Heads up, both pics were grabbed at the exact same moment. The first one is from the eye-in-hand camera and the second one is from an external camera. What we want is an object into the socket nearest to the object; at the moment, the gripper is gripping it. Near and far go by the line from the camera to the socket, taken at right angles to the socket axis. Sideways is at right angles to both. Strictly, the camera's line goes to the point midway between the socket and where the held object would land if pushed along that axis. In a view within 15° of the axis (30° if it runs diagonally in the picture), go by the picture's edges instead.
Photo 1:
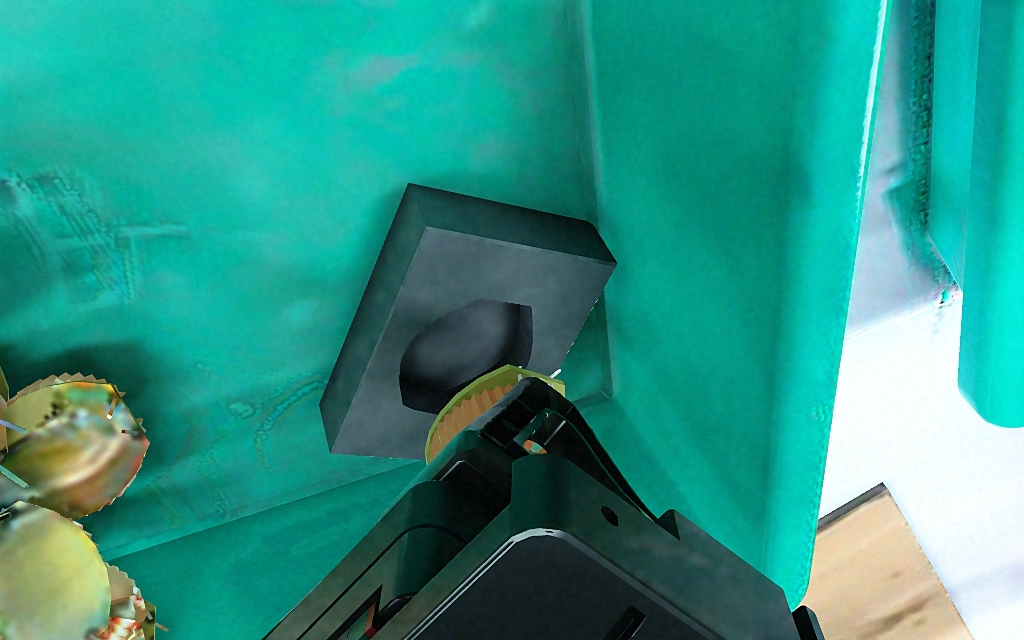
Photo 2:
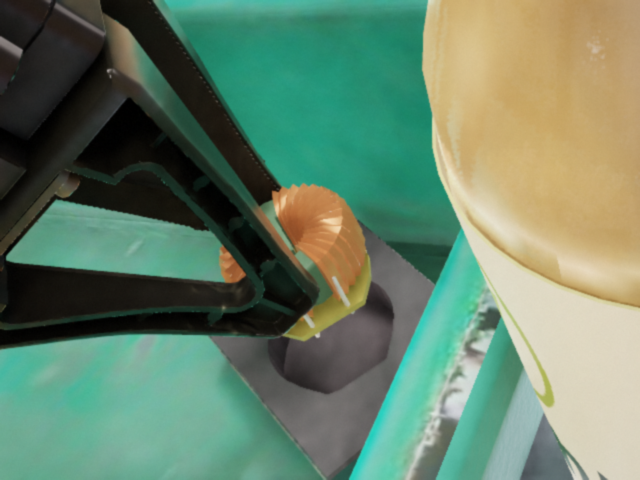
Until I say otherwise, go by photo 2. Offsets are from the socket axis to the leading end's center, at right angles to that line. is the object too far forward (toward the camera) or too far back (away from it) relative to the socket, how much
too far forward, 1.1 mm
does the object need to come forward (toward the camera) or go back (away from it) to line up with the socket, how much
back, 1.1 mm
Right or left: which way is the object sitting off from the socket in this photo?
right
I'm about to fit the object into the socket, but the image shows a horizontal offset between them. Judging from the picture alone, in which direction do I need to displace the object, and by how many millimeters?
Left, 2.0 mm.
